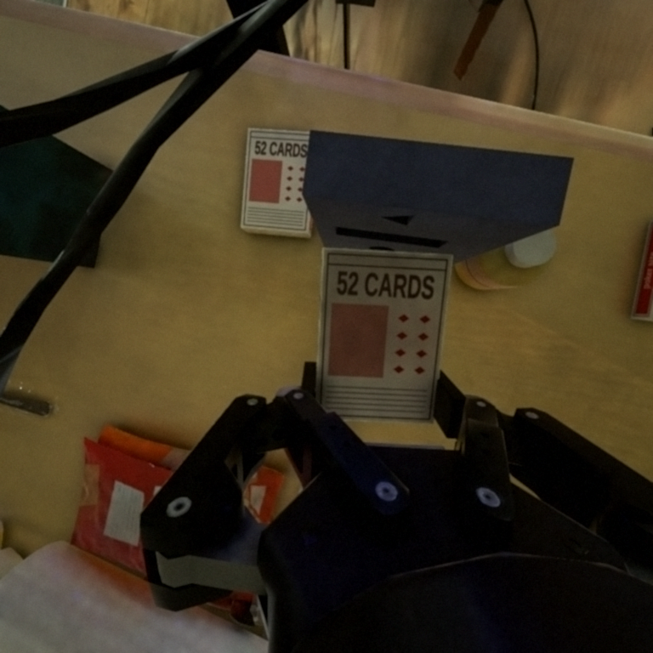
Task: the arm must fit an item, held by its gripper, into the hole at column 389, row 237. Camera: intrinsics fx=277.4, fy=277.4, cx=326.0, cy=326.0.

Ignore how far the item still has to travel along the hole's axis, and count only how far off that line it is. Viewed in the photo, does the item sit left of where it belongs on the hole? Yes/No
Yes
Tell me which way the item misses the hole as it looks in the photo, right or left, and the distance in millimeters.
Left, 1.2 millimeters
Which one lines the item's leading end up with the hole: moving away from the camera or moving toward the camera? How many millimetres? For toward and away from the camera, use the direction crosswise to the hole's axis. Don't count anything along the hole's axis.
Can't tell exactly from this view: somewhere between 22.0 mm away and 33.0 mm away. A closer look or another angle would help.
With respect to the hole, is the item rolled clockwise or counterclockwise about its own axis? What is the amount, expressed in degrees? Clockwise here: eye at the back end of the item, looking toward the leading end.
Clockwise, 5 degrees
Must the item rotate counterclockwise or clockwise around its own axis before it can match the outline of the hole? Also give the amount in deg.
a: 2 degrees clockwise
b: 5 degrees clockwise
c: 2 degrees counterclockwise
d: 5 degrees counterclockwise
d
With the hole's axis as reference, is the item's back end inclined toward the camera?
No
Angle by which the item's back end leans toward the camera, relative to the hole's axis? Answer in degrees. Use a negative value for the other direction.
-4
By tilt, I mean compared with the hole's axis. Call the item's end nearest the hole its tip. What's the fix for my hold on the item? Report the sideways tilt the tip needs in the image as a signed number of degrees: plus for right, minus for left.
5°
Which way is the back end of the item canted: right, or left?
It's canted right.
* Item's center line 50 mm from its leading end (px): (376, 346)
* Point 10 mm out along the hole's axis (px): (386, 254)
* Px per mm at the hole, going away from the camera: 0.4
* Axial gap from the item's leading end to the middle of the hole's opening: 14.6 mm
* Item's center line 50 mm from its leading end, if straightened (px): (369, 346)
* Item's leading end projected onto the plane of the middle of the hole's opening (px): (389, 224)
